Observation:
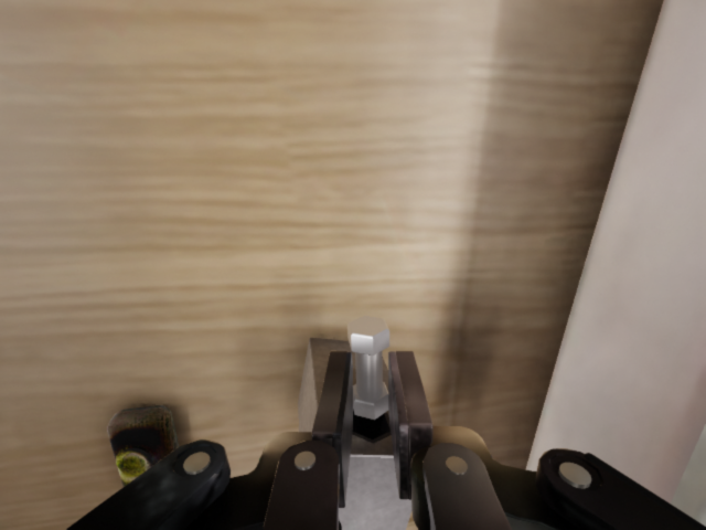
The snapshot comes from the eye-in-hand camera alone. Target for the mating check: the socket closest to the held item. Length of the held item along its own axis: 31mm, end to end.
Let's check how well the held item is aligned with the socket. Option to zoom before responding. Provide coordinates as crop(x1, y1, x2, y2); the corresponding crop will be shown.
crop(260, 300, 450, 490)
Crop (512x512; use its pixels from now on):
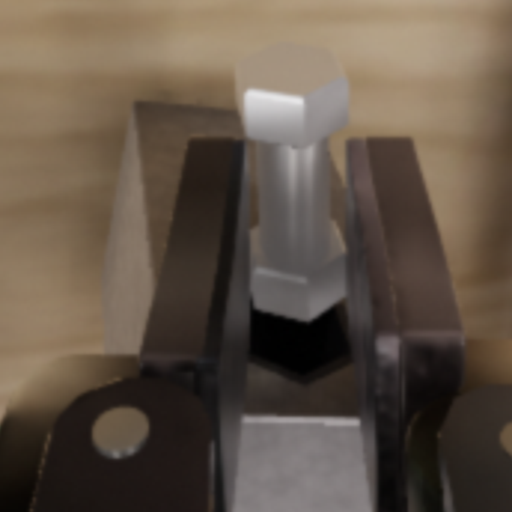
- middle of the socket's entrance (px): [288, 326]
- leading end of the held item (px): [296, 285]
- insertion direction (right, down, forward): [-0.19, 0.94, 0.27]
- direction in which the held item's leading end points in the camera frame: [0.04, 0.93, 0.37]
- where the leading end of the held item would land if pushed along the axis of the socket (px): [289, 313]

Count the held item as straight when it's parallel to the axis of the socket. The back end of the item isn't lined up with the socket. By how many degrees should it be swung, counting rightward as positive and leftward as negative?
+12°

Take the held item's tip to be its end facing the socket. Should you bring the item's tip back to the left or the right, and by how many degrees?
The left, 12°

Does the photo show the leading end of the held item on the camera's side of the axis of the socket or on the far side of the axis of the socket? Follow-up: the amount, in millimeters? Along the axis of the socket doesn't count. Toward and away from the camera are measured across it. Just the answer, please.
3 mm to the far side

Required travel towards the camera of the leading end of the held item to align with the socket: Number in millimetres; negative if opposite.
+3

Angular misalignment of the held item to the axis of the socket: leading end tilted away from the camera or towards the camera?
away

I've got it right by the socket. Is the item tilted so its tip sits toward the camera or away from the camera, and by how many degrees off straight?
Tip away from the camera, 8°
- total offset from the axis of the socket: 3 mm
